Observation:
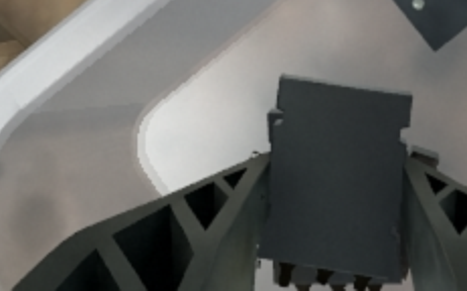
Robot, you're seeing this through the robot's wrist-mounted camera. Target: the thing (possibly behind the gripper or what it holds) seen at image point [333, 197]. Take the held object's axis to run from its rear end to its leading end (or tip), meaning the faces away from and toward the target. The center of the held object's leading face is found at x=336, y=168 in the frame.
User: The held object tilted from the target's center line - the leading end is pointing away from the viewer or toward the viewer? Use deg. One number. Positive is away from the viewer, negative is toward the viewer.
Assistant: 1
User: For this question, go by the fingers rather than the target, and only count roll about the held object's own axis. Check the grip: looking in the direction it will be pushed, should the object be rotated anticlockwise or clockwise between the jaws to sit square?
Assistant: It should be rotated anticlockwise between the jaws.
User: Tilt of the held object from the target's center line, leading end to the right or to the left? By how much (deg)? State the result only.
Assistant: 1° left
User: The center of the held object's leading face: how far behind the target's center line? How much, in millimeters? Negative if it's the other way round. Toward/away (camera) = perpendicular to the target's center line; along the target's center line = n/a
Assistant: -5.1
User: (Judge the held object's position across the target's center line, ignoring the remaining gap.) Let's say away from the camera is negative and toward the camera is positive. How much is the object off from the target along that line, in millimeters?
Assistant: +5.1 mm
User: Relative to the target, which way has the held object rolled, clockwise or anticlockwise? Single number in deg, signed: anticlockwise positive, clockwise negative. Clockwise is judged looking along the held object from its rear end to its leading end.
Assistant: -10
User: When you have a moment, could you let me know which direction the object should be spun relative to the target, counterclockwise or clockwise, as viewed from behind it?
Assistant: Counterclockwise
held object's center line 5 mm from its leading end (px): x=334, y=177
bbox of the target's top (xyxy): [266, 109, 402, 285]
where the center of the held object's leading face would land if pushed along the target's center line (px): x=337, y=163
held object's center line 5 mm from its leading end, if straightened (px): x=333, y=177
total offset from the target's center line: 5.1 mm
